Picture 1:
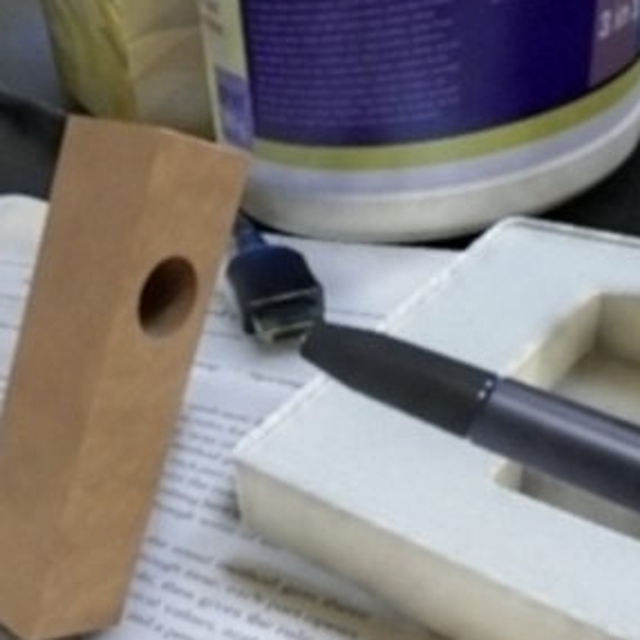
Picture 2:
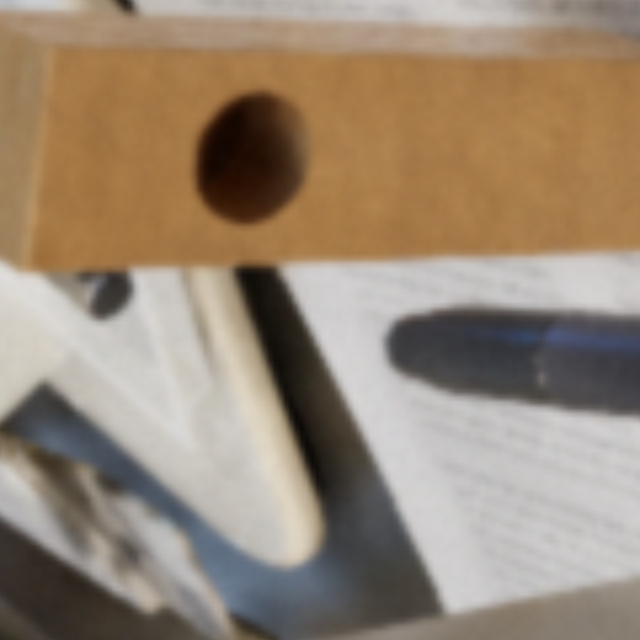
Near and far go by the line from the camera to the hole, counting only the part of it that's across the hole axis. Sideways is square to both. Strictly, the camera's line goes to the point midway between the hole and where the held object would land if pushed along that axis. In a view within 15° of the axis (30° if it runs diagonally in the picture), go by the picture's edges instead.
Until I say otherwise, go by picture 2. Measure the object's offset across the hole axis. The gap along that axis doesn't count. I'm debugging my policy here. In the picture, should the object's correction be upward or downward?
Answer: Upward

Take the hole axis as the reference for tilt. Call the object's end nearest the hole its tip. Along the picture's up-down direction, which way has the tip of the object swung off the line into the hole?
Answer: Downward
